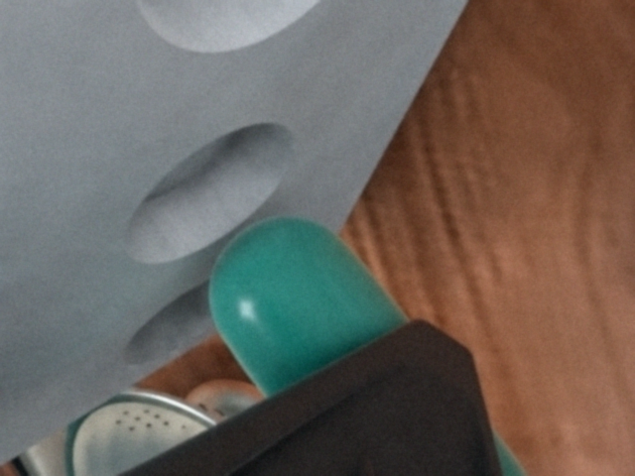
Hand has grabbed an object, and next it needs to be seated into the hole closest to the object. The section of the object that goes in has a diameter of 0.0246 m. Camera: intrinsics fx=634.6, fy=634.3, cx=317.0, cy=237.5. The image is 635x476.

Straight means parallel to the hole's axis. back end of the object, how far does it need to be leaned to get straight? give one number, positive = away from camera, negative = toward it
-15.1°

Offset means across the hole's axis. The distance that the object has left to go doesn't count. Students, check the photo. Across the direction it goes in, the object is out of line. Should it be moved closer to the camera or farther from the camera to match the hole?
Closer

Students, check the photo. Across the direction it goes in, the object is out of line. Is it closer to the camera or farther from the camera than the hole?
Farther

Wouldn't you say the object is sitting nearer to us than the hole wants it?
No
